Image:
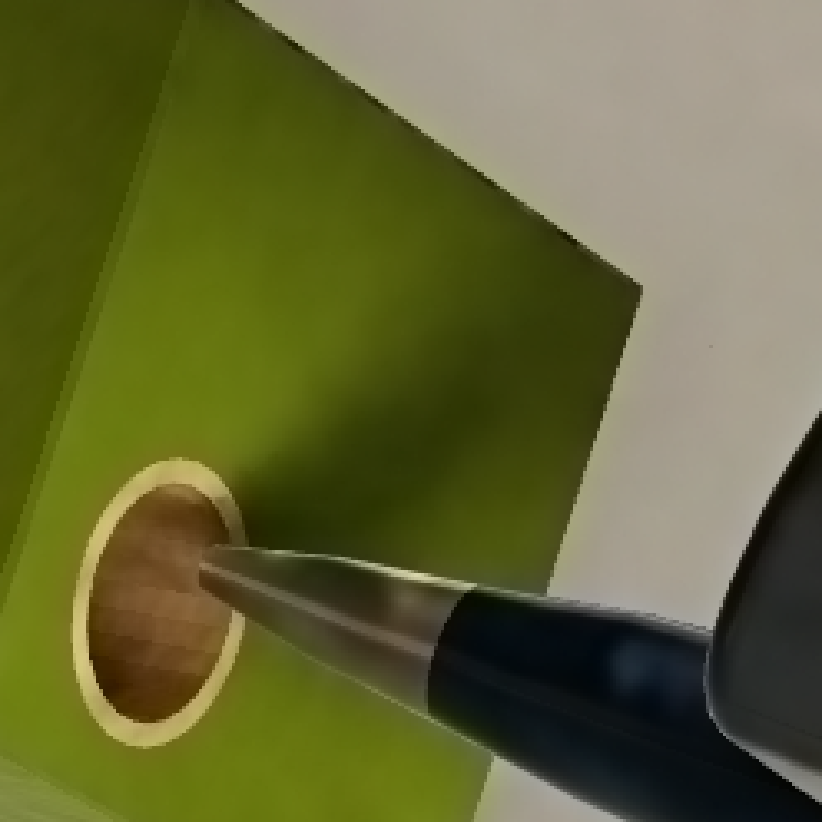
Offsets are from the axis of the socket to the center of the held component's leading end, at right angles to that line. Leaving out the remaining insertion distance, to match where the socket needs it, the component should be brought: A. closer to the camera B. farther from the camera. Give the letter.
A
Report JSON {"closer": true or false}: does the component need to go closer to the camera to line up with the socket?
{"closer": true}
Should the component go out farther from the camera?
No
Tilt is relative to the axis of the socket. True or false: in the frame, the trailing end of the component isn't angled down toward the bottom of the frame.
False
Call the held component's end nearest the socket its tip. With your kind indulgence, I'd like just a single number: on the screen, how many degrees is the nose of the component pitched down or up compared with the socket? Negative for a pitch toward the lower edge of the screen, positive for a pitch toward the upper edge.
+8°
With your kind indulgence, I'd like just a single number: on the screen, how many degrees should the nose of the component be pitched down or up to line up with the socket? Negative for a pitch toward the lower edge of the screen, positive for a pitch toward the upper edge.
-8°
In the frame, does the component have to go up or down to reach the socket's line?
It has to go down in the frame.
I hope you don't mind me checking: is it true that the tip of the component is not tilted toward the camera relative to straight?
No
